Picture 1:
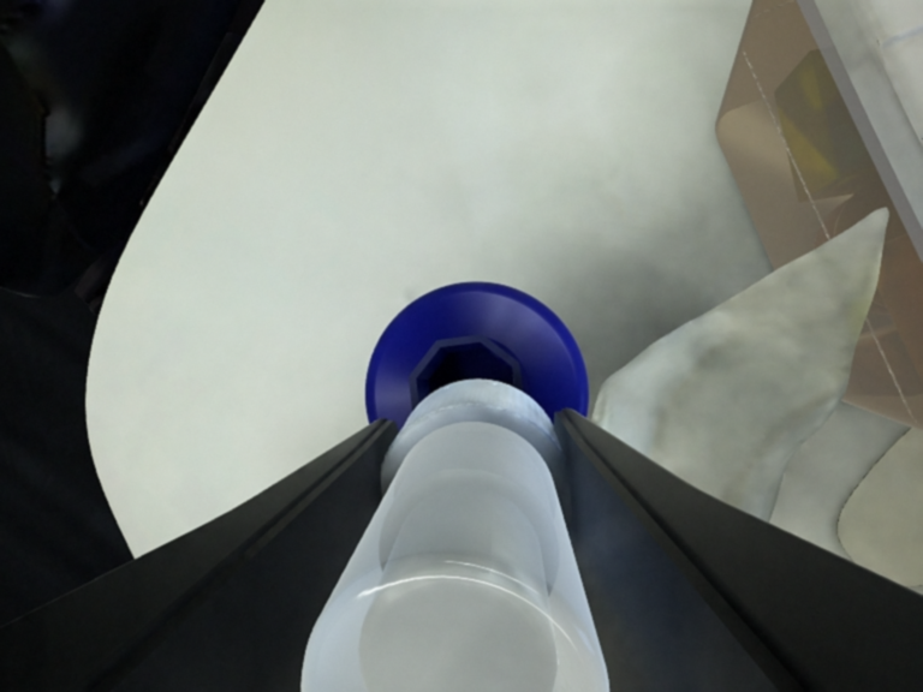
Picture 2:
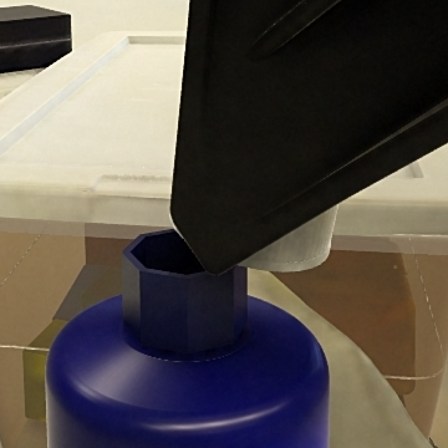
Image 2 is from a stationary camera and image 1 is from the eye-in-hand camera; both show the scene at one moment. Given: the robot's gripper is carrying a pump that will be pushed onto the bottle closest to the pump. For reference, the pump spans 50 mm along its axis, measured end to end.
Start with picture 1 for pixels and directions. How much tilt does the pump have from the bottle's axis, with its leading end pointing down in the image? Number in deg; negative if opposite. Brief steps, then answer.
Leading end at (478, 459)
30 mm back along its center line: (468, 552)
If it were straight, that would be at (460, 499)
The difference has a component of 54.3 px down in the image
At about 9.42 px/mm, that's 54.3 / 9.42 = 5.8 mm
Its back end leans asin(5.8 / 30) = 11° that way, so its leading end points up in the image
Answer: -11

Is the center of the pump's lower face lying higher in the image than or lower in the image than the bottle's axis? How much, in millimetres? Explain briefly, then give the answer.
Leading end at (478, 459), bottle at (466, 392)
Gap along the axis ≈ 5.0 mm
Pushed straight on, it lands at (480, 455)
Its miss has a component of 62.3 px down in the image
Scale that way ≈ 5.56 px/mm
Offset = 62.3 / 5.56 = 11.2 mm
Answer: lower, 11.2 mm

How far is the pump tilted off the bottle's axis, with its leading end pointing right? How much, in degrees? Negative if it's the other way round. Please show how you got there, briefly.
Leading end at (478, 459)
30 mm back along its center line: (468, 552)
If it were straight, that would be at (460, 499)
The difference has a component of 7.6 px right
At about 9.13 px/mm, that's 7.6 / 9.13 = 0.8 mm
Its back end leans asin(0.8 / 30) = 2° that way, so its leading end points left
Answer: -2
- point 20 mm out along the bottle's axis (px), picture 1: (452, 394)
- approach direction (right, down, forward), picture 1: [0.10, 0.09, 0.99]
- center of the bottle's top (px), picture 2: (184, 251)
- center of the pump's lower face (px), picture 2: (248, 230)
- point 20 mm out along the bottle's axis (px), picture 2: (182, 141)
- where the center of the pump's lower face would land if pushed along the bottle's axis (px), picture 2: (248, 258)
